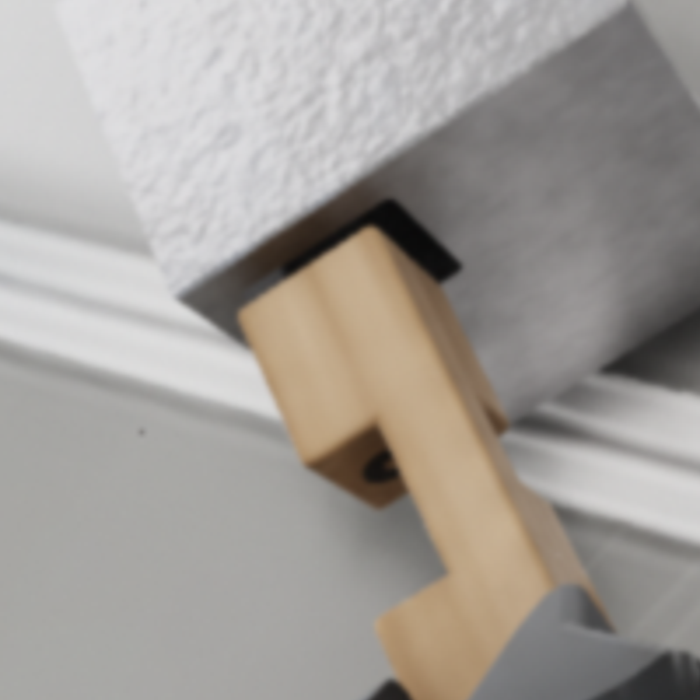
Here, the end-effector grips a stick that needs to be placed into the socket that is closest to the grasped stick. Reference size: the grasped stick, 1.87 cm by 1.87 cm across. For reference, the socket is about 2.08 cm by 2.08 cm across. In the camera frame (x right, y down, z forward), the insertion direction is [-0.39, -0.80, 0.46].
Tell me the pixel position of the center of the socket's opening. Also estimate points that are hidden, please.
(355, 281)
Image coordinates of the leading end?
(339, 296)
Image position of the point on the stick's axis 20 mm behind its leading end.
(406, 437)
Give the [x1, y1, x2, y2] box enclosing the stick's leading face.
[231, 218, 441, 367]
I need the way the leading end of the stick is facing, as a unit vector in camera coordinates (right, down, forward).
[-0.40, -0.80, 0.45]
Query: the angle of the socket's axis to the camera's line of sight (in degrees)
57
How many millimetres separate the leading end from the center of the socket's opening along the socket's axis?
4 mm
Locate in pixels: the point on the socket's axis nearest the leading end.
(366, 304)
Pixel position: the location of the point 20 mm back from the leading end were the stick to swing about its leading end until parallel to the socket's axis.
(404, 437)
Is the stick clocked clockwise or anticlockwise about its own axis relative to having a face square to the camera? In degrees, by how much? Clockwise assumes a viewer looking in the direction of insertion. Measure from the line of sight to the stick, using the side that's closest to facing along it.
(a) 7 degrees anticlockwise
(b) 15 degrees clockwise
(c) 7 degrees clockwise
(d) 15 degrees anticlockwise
d
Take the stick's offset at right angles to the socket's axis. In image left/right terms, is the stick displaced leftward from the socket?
Yes
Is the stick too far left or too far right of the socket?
left
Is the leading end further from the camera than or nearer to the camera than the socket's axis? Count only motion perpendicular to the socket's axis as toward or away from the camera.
nearer
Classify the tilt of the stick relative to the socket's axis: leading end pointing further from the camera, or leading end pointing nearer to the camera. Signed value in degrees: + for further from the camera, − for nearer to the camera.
0
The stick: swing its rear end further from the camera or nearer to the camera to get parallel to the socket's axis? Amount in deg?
0 degrees
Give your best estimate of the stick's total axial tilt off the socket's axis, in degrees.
1
